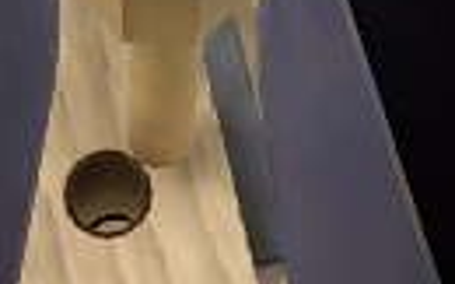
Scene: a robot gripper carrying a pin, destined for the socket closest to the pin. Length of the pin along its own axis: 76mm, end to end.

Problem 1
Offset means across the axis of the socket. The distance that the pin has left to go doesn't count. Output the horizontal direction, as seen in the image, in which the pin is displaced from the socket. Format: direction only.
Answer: right
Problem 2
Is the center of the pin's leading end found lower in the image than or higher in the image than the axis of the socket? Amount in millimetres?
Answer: Higher, 4.6 mm
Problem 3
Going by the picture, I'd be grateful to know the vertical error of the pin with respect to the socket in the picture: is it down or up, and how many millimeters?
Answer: Up, 4.6 mm
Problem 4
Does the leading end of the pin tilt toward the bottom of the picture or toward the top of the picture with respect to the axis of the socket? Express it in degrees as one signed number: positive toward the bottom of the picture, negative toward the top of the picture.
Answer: 3.4
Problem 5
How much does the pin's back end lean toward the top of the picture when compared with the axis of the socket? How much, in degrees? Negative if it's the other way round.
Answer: 3.4
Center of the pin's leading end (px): (159, 139)
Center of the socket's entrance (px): (107, 193)
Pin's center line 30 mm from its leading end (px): (162, 26)
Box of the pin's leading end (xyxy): [125, 106, 193, 172]
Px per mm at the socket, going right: 11.5
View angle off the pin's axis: 15.6°
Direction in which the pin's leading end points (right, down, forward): [-0.05, 0.40, 0.92]
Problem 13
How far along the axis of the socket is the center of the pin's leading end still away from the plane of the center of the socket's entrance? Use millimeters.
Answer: Can't tell exactly when looking along the axis: probably 0 to 13 mm. A look from the side would help.
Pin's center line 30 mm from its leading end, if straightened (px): (160, 50)
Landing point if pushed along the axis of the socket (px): (159, 141)
